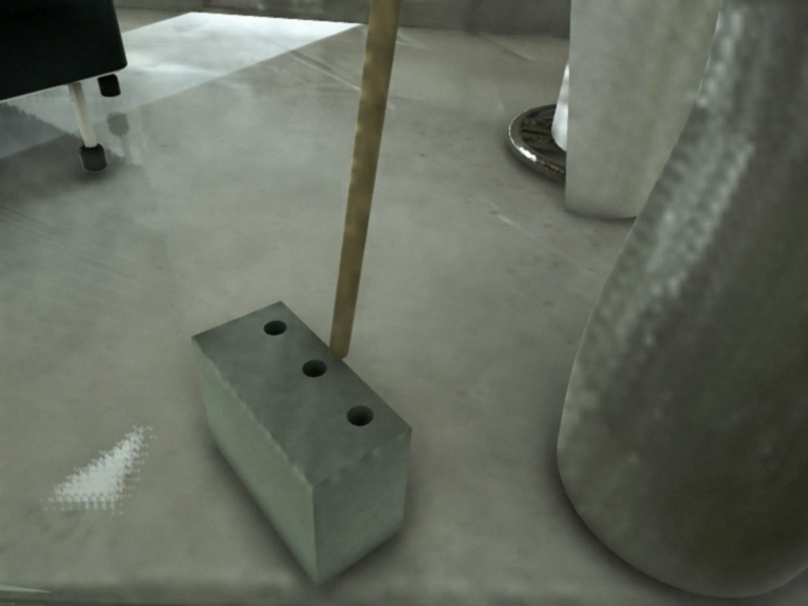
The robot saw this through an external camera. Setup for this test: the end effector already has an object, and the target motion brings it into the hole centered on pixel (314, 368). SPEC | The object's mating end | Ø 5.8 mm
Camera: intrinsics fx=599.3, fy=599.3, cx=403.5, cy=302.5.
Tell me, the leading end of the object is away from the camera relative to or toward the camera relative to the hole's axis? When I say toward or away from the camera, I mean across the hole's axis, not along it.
away
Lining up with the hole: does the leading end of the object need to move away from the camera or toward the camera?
toward
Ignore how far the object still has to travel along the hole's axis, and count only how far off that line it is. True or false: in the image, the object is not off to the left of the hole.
True
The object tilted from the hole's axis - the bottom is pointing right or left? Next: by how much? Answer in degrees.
left, 6 degrees
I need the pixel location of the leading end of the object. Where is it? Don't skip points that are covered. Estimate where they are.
(338, 354)
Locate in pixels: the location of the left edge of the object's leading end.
(328, 354)
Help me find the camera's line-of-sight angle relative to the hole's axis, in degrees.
46 degrees
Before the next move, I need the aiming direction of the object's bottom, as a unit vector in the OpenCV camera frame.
[-0.17, 0.78, 0.60]
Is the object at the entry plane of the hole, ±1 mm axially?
yes
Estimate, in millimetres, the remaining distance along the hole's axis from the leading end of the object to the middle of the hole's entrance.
0.6 mm
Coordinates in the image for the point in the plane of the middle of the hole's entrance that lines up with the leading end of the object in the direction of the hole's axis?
(338, 356)
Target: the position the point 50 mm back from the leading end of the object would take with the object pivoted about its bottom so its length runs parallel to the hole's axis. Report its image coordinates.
(337, 198)
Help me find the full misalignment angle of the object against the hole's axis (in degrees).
6 degrees
